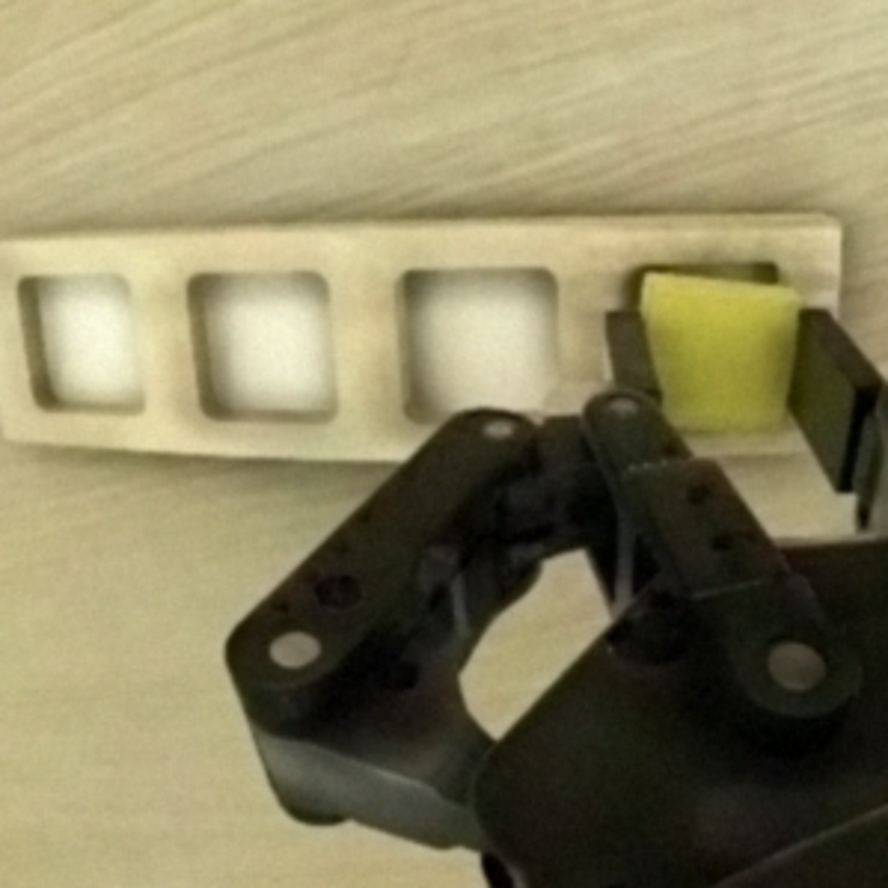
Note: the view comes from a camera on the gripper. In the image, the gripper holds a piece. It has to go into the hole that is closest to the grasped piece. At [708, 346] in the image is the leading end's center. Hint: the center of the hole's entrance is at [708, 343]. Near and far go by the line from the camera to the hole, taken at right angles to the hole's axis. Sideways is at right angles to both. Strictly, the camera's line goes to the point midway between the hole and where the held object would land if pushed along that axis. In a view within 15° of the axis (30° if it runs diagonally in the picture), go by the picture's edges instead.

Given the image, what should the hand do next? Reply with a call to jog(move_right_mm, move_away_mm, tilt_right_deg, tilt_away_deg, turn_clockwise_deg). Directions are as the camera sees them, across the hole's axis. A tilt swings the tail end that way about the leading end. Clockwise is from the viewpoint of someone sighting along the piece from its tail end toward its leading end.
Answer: jog(0.4, 2.3, -1, -4, -8)
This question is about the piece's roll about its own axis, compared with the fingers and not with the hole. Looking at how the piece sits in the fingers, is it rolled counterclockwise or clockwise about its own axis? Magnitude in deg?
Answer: 7.1° clockwise
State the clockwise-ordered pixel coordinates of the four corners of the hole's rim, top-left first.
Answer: [628, 264], [789, 261], [782, 417], [628, 423]
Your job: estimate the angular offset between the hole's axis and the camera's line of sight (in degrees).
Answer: 18.1
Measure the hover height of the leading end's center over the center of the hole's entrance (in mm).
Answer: 8.6
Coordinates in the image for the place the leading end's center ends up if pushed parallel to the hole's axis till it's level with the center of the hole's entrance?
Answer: [702, 336]
